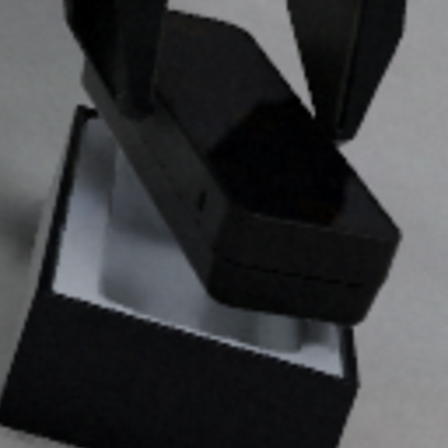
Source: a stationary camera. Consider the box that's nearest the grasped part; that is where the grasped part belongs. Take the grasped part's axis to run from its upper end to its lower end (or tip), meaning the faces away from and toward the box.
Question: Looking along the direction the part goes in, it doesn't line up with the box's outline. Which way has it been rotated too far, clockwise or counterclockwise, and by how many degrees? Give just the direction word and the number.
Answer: counterclockwise 18

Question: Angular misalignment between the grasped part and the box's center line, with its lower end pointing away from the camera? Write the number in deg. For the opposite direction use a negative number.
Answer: 4

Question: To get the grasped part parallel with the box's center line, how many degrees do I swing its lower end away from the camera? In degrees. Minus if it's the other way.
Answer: -4

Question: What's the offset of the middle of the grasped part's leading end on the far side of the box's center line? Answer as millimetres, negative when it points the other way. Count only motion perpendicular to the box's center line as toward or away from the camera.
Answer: -0.4

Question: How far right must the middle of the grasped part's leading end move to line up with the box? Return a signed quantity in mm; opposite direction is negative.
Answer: 0.5

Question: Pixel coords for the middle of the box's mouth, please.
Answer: (205, 230)

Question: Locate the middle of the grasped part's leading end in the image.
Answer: (212, 199)

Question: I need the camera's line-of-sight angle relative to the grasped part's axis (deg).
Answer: 70 deg

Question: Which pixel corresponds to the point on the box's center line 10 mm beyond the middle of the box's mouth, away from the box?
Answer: (225, 172)

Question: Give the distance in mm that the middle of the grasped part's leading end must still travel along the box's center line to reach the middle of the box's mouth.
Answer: 5.2 mm

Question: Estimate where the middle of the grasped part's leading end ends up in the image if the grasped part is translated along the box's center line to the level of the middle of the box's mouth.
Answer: (201, 230)

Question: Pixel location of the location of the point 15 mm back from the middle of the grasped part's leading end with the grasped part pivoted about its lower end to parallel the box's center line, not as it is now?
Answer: (242, 110)

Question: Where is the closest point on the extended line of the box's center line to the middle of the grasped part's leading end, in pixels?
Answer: (215, 200)
